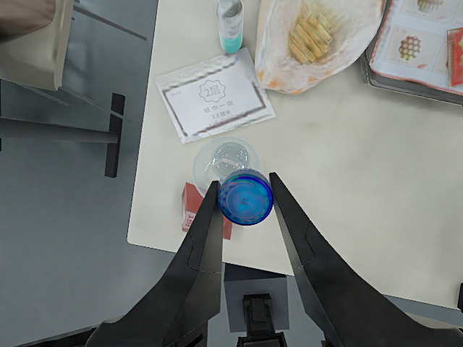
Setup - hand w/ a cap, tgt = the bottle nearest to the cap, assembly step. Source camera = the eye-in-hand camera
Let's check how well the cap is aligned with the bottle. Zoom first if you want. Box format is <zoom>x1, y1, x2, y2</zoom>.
<zoom>210, 140, 340, 270</zoom>
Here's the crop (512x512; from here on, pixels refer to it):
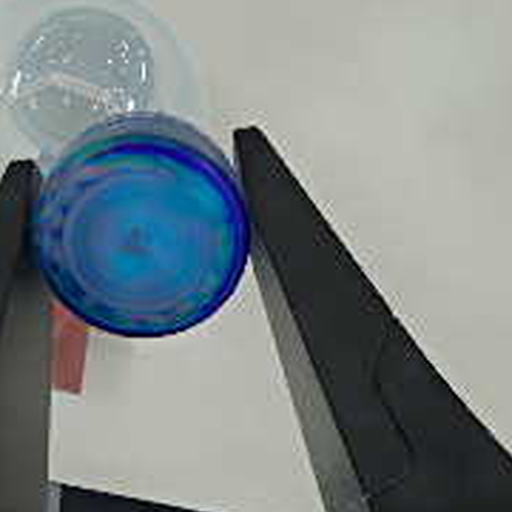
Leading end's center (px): (141, 205)
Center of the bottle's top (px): (55, 155)
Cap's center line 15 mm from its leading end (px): (138, 243)
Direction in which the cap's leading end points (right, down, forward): [0.12, -0.25, 0.96]
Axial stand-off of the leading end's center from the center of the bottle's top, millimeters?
Unclear from nearly end-on: probably 0 to 11 mm. A side view would help.
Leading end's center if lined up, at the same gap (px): (52, 161)
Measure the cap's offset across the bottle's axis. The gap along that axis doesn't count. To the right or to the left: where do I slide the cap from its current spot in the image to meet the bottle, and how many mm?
To the left, 14.8 mm
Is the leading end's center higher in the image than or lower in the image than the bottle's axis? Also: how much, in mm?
Lower, 7.3 mm
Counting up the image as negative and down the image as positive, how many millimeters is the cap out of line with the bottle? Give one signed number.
+7.3 mm
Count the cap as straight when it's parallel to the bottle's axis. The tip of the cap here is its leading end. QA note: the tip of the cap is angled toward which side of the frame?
Right
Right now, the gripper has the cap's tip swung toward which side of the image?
Right
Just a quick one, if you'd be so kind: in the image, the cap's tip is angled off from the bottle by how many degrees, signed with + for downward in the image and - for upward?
-4.8°
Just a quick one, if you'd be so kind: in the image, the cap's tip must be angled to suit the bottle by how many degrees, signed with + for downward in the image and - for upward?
+4.8°
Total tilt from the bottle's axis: 7.2°
